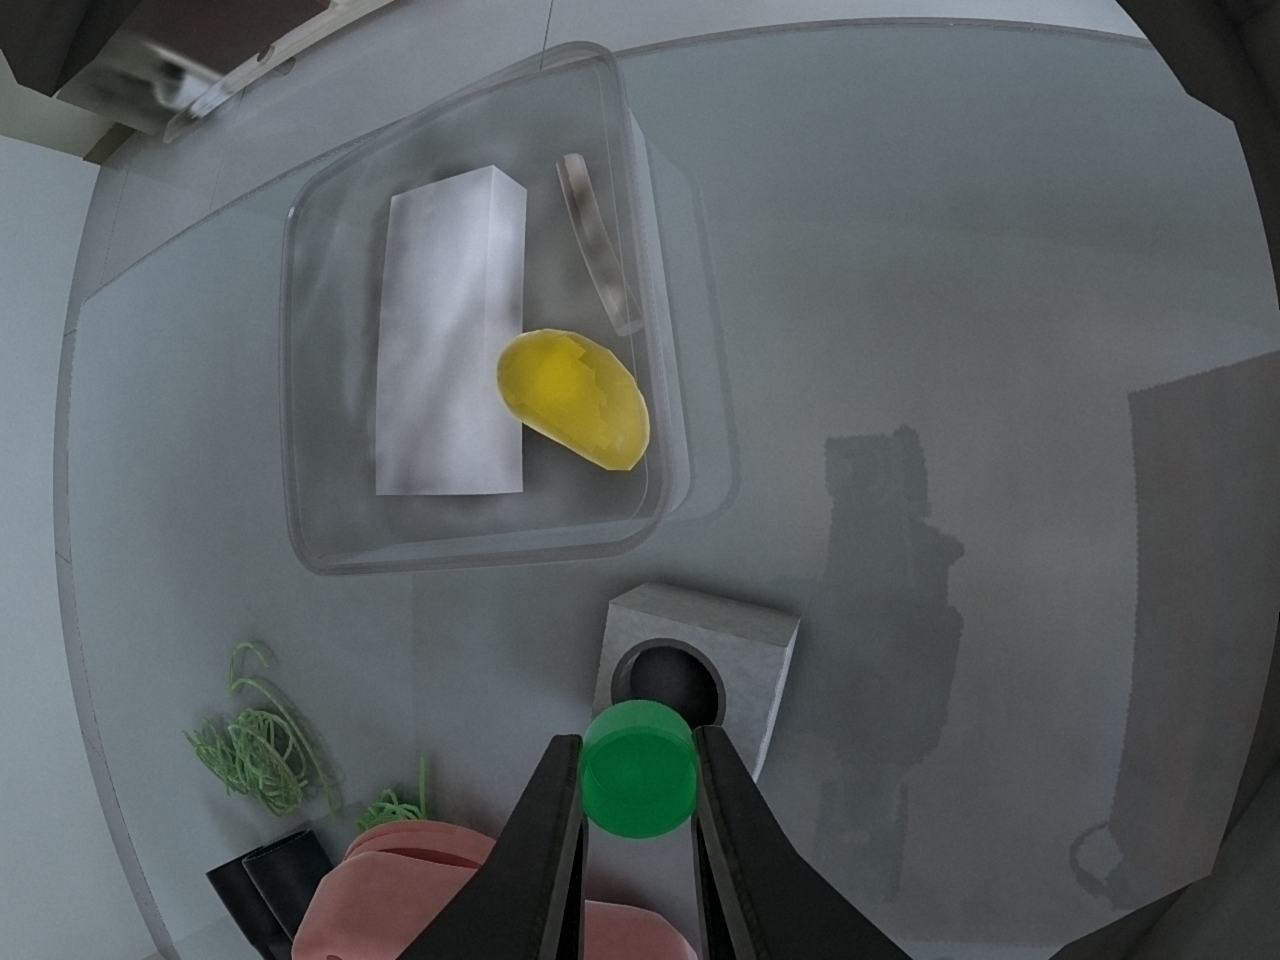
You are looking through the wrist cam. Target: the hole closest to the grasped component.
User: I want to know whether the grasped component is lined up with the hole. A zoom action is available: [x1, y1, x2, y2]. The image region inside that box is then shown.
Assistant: [470, 610, 750, 890]
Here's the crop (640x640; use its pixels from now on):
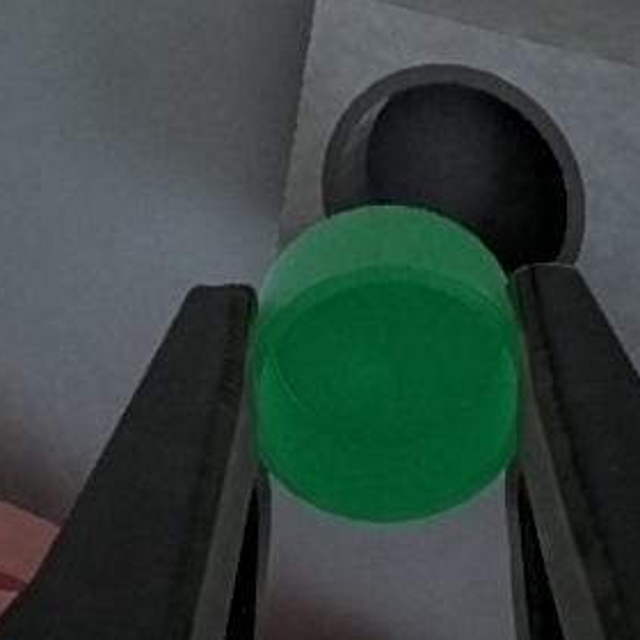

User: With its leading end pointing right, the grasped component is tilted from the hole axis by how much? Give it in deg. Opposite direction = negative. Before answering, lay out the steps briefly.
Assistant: Leading end at [385, 329]
10 mm back along its center line: [387, 389]
If it were straight, that would be at [335, 386]
The difference has a component of 49.4 px right
At about 13.17 px/mm, that's 49.4 / 13.17 = 3.8 mm
Its tail end leans asin(3.8 / 10) = 22° that way, so its leading end points left
=> -22

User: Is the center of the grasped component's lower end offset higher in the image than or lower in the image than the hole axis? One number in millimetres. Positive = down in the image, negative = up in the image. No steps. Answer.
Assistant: 1.9

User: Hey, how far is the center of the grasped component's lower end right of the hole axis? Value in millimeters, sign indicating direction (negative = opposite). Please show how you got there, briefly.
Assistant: Leading end at [385, 329], hole at [449, 202]
Gap along the axis ≈ 23.2 mm
Pushed straight in, it lands at [474, 224]
Its miss has a component of 25.4 px right
Scale that way ≈ 10.26 px/mm
Offset = 25.4 / 10.26 = 2.5 mm
=> 2.5

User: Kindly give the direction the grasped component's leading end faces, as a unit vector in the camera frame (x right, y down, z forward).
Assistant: [-0.02, 0.00, 1.00]
